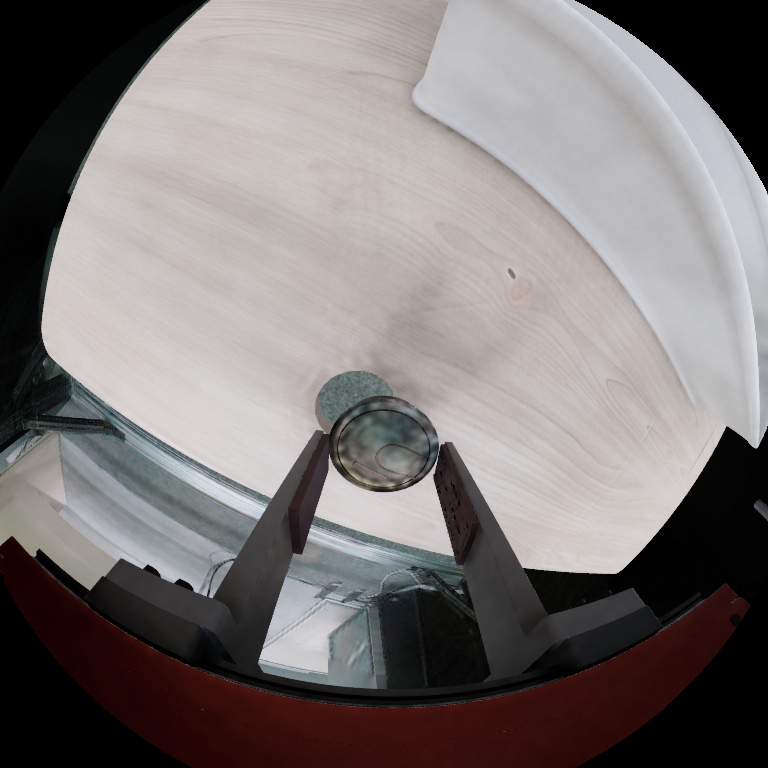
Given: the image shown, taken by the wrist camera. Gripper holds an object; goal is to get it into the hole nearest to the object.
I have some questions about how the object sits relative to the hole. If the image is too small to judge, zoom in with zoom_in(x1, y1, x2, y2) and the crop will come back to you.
zoom_in(240, 310, 470, 540)
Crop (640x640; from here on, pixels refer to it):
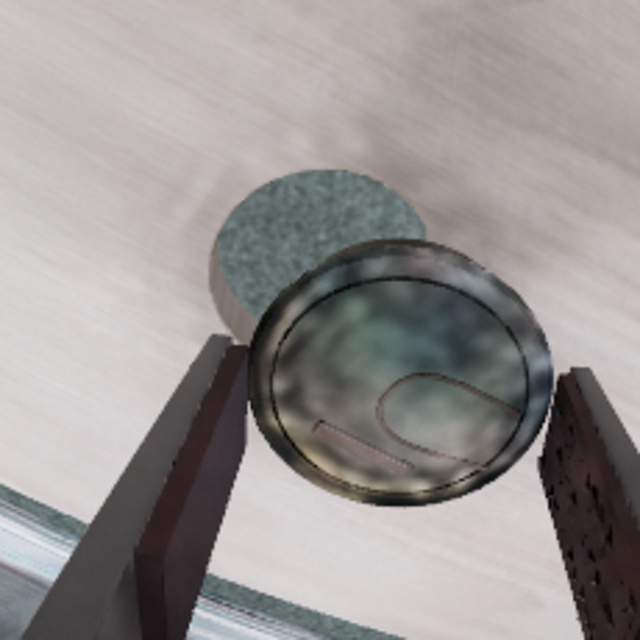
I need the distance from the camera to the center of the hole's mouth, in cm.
16.0 cm
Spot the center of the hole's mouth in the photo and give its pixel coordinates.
[324, 279]
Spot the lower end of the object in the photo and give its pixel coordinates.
[398, 350]
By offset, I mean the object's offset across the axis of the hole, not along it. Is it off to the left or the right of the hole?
right
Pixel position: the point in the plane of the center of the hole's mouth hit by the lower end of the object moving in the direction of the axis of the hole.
[386, 293]
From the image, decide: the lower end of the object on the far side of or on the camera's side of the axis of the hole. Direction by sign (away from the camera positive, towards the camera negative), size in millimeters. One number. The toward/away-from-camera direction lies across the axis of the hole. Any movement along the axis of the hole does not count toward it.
4.7
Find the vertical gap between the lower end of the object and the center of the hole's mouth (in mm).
22.5 mm
